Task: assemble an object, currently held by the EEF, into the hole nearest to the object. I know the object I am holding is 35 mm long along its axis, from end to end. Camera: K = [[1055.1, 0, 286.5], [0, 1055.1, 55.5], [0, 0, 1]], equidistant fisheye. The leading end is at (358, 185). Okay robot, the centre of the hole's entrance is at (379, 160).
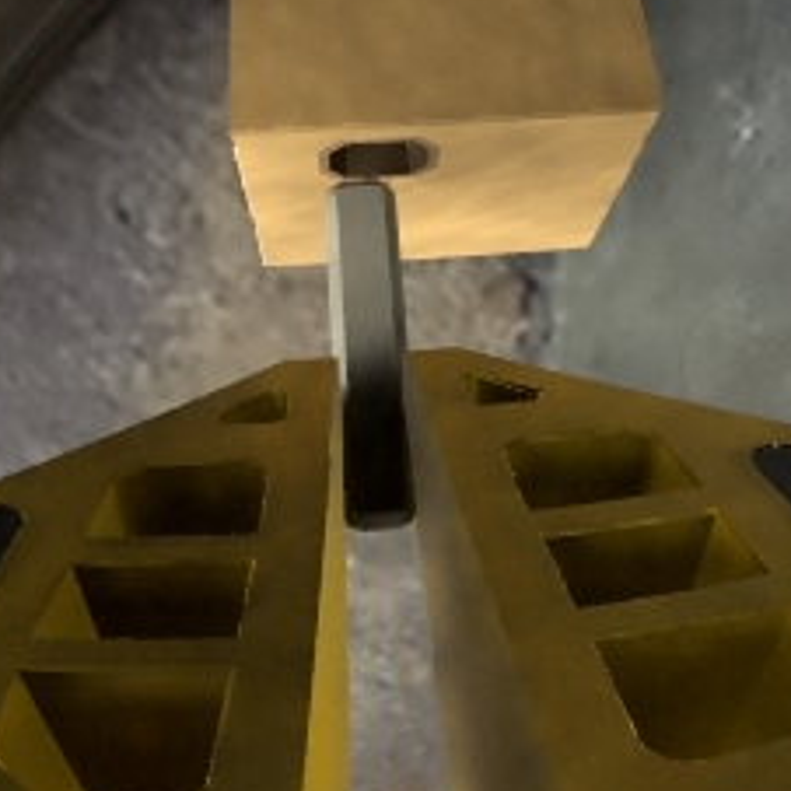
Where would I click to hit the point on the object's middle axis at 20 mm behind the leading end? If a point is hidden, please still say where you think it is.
(371, 374)
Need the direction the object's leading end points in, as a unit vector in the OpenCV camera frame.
[-0.03, -0.84, 0.54]
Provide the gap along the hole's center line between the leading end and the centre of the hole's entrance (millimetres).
2.6
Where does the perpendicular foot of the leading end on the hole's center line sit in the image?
(380, 182)
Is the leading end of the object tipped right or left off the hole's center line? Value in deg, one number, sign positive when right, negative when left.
-0.8
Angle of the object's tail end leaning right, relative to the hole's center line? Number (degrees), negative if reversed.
+0.8
